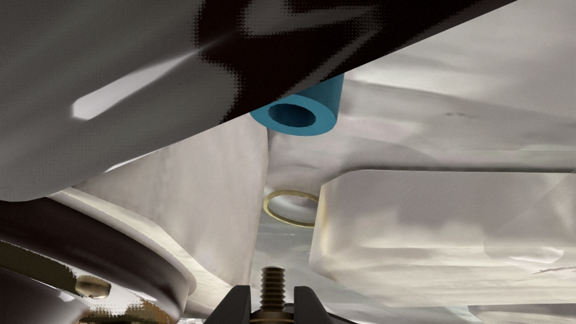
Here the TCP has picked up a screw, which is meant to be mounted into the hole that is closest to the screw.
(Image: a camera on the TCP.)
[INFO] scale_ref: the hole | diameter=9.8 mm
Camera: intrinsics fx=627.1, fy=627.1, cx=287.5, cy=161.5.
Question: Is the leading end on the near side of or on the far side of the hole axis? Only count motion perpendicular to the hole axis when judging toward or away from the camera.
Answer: Far side
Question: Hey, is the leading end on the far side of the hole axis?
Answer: Yes
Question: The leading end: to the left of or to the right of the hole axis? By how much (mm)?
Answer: Right, 1.9 mm
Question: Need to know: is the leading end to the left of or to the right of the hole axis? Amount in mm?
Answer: Right, 1.9 mm
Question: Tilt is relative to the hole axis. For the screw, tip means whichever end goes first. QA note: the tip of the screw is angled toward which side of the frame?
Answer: Left
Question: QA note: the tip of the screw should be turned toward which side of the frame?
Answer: Right
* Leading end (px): [273, 267]
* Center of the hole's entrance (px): [291, 115]
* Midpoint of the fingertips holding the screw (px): [272, 312]
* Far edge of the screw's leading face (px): [272, 270]
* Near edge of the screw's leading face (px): [273, 264]
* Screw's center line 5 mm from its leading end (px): [272, 294]
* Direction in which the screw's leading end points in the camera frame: [0.00, -0.92, 0.38]
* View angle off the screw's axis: 77°
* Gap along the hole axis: 29.6 mm
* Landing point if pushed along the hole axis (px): [298, 130]
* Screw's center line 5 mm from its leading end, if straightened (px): [268, 293]
